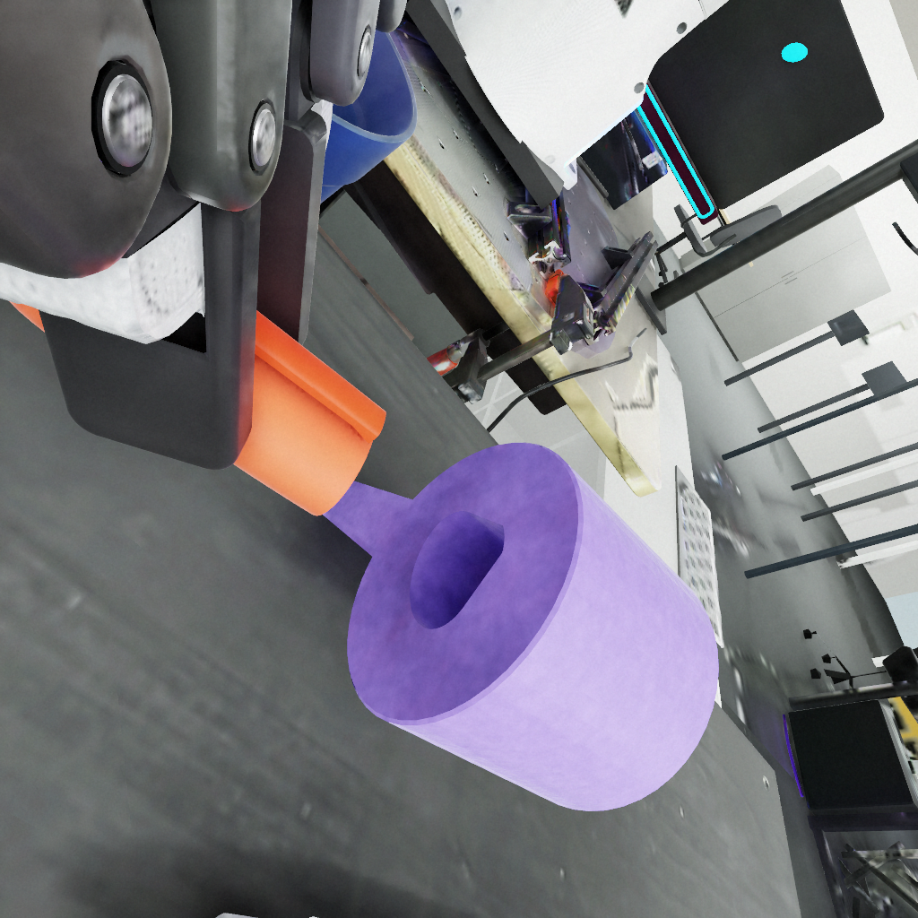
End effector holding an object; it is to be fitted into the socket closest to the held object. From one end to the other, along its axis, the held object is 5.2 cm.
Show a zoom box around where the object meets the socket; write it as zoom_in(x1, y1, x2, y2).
zoom_in(200, 400, 650, 850)
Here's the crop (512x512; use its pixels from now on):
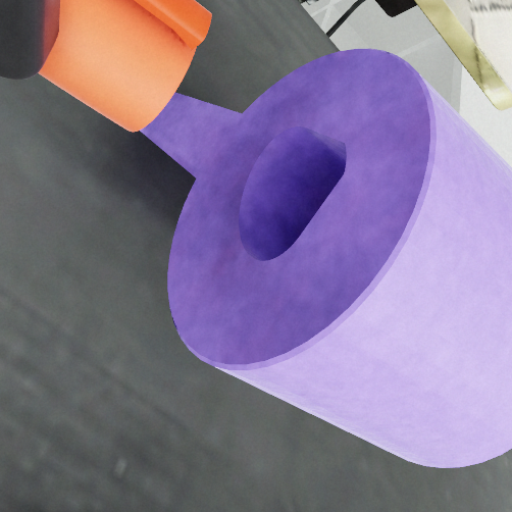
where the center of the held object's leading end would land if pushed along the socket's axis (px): [285, 158]
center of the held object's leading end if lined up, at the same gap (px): [159, 95]
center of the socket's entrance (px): [284, 186]
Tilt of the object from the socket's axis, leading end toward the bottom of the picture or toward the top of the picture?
up
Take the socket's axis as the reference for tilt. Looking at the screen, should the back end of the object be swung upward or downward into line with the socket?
upward
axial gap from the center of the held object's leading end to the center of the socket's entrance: 26.4 mm
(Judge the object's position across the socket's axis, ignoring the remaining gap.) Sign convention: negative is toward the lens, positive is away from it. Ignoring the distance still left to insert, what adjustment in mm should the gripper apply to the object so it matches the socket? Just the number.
-4.4
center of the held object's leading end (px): [167, 68]
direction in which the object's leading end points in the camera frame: [0.70, 0.56, 0.45]
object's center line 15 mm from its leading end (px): [81, 7]
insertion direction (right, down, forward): [0.66, 0.58, 0.48]
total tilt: 3°
